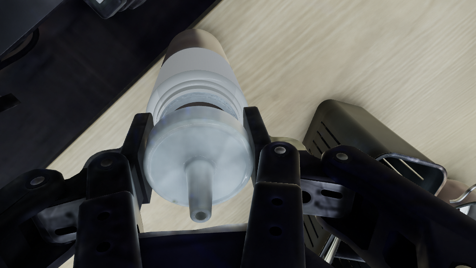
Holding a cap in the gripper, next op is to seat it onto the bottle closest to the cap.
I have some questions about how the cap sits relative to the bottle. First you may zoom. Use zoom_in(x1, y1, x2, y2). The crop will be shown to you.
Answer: zoom_in(90, 48, 310, 268)
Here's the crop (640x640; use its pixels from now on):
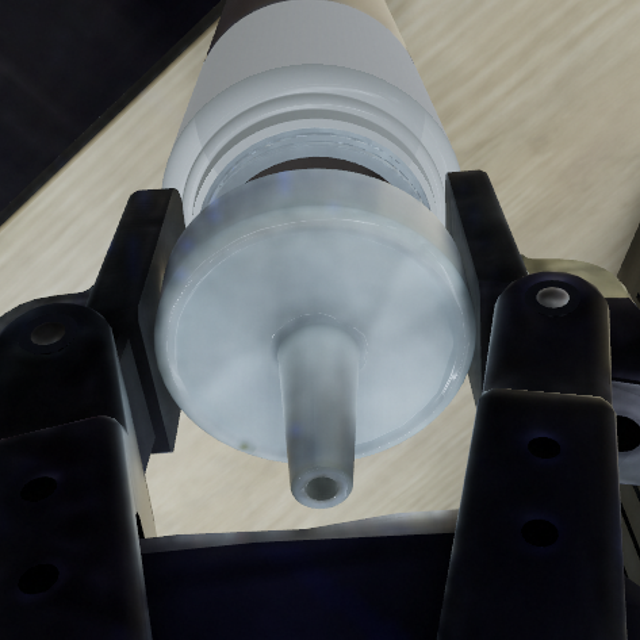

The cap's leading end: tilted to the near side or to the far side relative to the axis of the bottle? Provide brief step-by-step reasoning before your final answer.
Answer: Leading end at (317, 302)
30 mm back along its center line: (321, 463)
If it were straight, that would be at (323, 444)
The difference has a component of 19.6 px to the far side
At about 7.63 px/mm, that's 19.6 / 7.63 = 2.6 mm
Its tail end leans asin(2.6 / 30) = 5° that way, so its leading end points to the near side
So: near side

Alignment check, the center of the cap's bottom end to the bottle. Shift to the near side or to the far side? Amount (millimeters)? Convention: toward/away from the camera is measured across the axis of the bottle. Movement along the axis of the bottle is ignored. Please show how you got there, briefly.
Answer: Leading end at (317, 302), bottle at (318, 253)
Gap along the axis ≈ 14.2 mm
Pushed straight on, it lands at (315, 254)
Its miss has a component of 0.9 px to the far side
Scale that way ≈ 6.08 px/mm
Offset = 0.9 / 6.08 = 0.1 mm
So: near side, 0.1 mm

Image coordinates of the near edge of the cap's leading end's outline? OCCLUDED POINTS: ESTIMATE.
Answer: (311, 166)

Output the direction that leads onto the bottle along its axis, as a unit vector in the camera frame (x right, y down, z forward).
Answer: [-0.13, -0.44, 0.89]

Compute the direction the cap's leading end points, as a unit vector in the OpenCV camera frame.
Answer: [-0.12, -0.52, 0.85]
